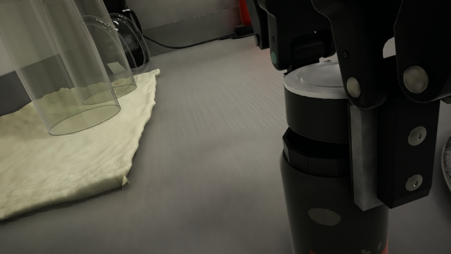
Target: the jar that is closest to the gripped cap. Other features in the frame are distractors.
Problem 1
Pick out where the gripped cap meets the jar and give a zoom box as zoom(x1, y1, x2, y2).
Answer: zoom(230, 34, 450, 254)
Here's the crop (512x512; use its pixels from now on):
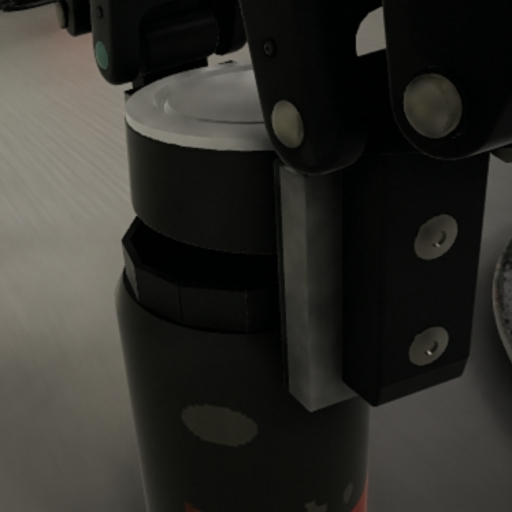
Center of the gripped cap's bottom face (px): (262, 192)

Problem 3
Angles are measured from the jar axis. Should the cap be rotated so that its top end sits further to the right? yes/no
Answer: no

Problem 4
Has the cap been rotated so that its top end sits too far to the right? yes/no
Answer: yes
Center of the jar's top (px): (232, 231)
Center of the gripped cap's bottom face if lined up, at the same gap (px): (230, 202)
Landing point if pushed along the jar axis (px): (263, 221)

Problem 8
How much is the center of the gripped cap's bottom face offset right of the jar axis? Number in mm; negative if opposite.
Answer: 4.9

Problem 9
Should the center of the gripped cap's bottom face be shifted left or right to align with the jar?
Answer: Left
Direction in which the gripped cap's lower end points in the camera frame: [0.16, 0.90, 0.41]

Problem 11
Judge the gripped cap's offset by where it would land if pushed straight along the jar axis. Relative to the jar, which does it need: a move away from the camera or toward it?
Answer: toward

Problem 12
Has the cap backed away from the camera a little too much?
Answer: Yes
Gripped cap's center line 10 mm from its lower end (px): (263, 133)

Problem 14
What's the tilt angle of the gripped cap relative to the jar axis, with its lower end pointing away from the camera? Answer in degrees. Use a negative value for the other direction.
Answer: -1
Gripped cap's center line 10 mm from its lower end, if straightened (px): (260, 134)
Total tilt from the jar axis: 3°
